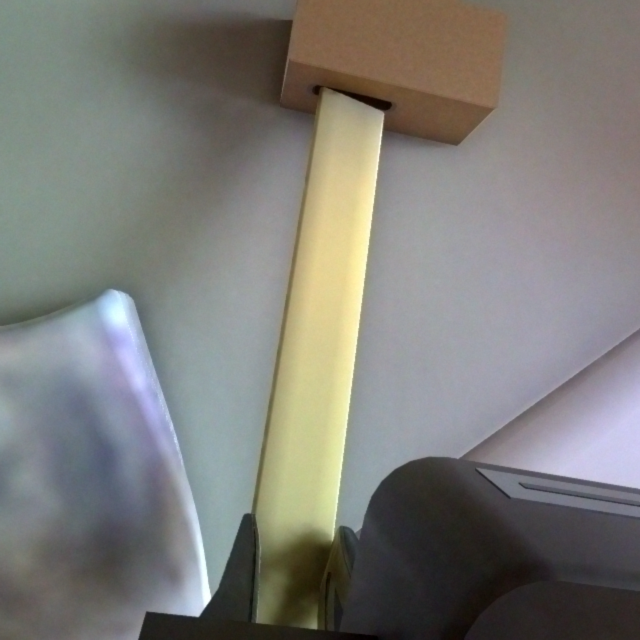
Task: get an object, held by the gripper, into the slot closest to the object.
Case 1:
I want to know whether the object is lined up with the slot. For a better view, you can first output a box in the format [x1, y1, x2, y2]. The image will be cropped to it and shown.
[180, 0, 510, 330]
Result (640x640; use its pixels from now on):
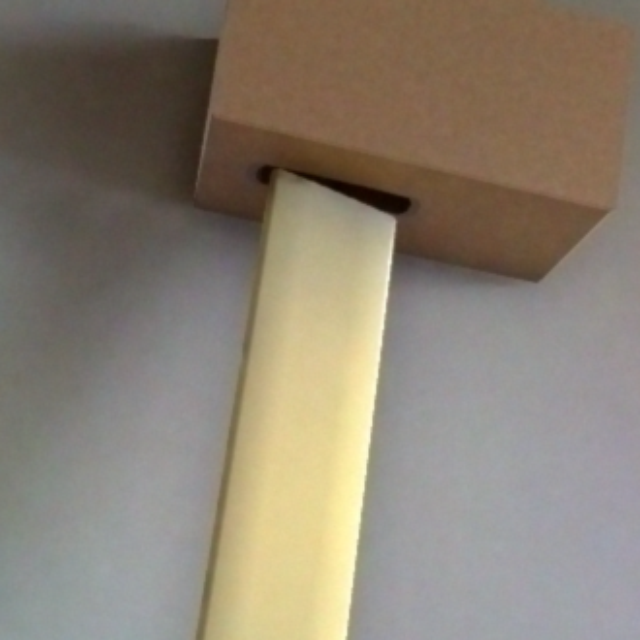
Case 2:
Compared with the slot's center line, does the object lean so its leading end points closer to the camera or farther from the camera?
Farther
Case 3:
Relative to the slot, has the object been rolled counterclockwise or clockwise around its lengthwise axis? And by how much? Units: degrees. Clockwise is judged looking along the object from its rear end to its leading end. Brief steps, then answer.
Across its leading end, its midline runs from [272, 170] to [394, 222]
Matched to the slot, that would run from [267, 180] to [400, 214]
So it's rolled about 12° clockwise
=> Clockwise, 12 degrees
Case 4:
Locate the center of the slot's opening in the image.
[334, 190]
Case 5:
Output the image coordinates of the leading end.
[334, 197]
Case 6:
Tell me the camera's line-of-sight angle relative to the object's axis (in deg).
51 degrees
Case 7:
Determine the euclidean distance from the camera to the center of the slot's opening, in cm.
21.3 cm
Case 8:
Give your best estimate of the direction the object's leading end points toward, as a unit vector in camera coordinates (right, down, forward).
[0.13, -0.95, 0.28]
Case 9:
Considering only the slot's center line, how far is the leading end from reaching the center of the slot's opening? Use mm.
2.3 mm
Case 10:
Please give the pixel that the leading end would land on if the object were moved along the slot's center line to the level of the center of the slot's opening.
[336, 186]
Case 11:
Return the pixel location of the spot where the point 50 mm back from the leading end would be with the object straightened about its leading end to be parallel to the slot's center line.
[299, 452]
